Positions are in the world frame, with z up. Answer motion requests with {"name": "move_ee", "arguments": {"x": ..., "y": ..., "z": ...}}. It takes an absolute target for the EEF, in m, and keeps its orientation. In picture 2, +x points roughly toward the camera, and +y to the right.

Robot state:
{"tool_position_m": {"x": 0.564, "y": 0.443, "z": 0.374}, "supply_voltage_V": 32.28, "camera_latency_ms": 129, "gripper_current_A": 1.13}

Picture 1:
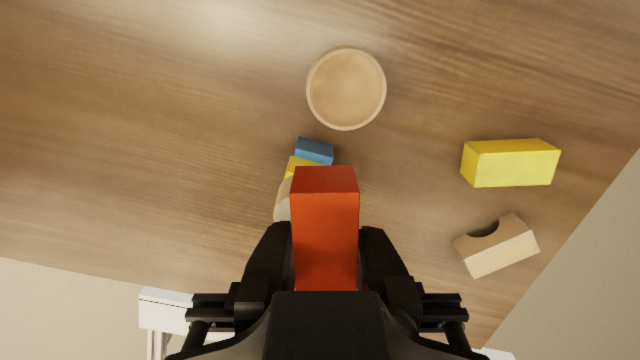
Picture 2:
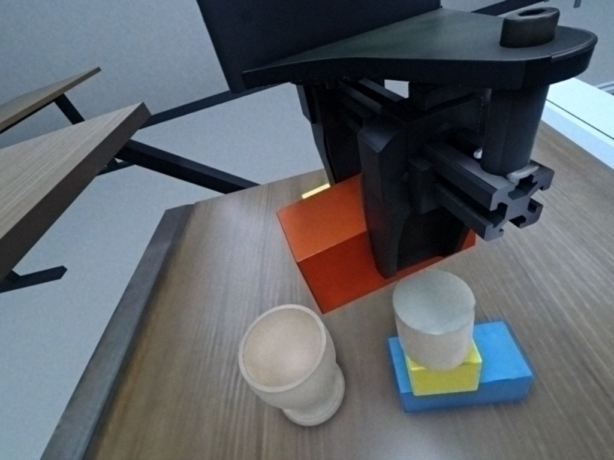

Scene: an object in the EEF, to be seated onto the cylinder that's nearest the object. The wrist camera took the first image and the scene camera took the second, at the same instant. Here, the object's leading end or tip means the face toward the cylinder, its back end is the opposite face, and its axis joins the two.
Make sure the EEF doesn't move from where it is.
{"name": "move_ee", "arguments": {"x": 0.564, "y": 0.443, "z": 0.374}}
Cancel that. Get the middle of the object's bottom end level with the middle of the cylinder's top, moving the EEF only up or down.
{"name": "move_ee", "arguments": {"x": 0.564, "y": 0.443, "z": 0.357}}
